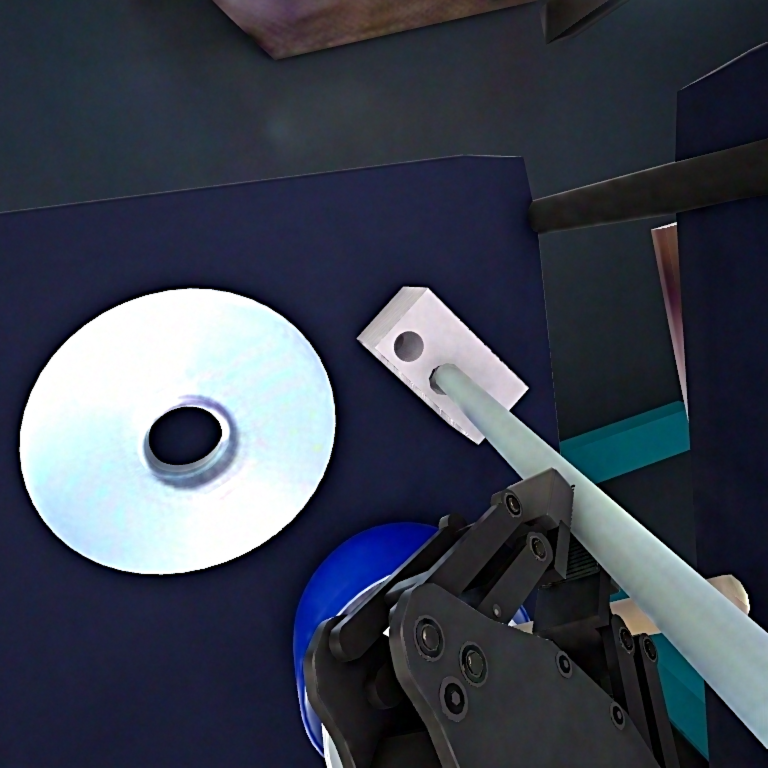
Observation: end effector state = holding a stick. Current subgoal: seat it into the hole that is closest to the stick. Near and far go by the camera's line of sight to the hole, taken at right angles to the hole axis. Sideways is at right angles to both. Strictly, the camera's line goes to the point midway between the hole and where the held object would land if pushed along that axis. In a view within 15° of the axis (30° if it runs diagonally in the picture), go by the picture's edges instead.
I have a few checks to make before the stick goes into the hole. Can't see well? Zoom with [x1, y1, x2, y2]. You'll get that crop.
[380, 310, 480, 410]
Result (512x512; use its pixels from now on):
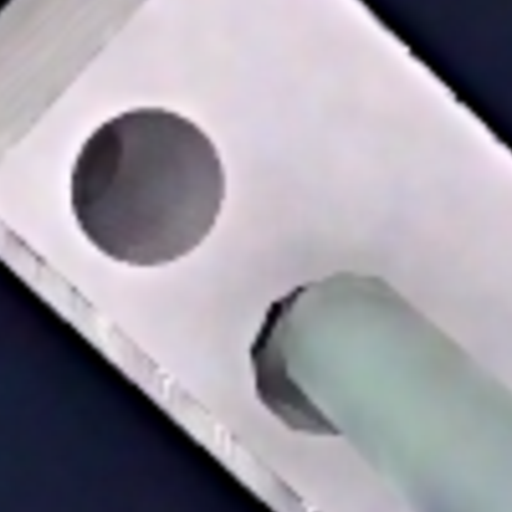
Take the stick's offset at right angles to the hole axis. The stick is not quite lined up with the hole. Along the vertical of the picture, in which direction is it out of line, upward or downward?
Upward
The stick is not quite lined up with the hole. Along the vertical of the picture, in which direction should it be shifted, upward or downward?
Downward
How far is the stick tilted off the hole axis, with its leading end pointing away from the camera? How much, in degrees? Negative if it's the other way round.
2
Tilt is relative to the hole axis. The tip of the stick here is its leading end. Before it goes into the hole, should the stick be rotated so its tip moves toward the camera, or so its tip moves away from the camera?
It should be rotated so its tip moves toward the camera.
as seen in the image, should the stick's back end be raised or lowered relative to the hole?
it should be raised.
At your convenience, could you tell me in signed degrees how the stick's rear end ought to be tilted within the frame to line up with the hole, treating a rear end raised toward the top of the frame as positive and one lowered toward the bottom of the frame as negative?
+6°
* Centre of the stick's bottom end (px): (347, 339)
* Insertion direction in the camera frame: [-0.21, -0.16, 0.96]
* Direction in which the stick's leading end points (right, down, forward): [-0.13, -0.23, 0.96]
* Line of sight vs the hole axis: 20°
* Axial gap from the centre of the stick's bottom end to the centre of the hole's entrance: 7 mm
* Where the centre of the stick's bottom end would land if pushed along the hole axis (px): (326, 329)
